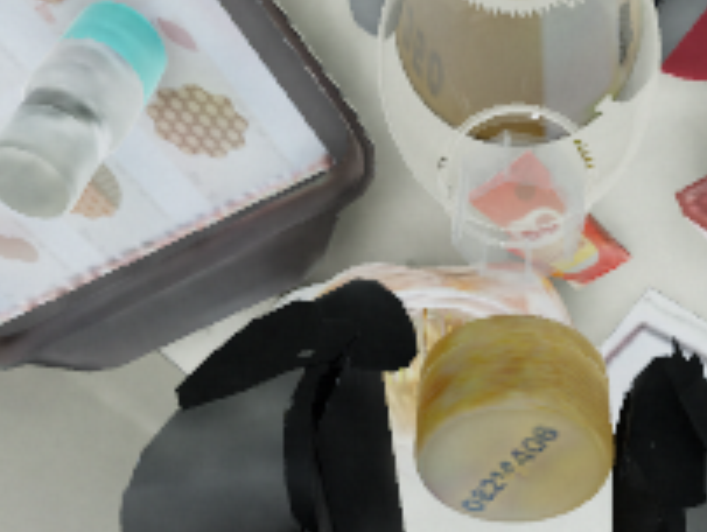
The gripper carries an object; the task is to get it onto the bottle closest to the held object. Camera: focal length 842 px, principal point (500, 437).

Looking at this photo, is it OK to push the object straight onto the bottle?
No. Shift the object 4.4 mm closer to the camera. Then slide it straight on.
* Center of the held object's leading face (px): (513, 383)
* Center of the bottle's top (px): (517, 232)
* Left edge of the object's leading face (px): (419, 382)
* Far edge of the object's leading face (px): (512, 444)
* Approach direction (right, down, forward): [0.03, -0.76, 0.65]
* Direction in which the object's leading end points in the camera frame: [0.01, -0.76, 0.65]
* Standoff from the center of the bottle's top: 32.5 mm
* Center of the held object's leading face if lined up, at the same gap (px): (515, 363)
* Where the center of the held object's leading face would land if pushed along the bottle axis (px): (516, 253)
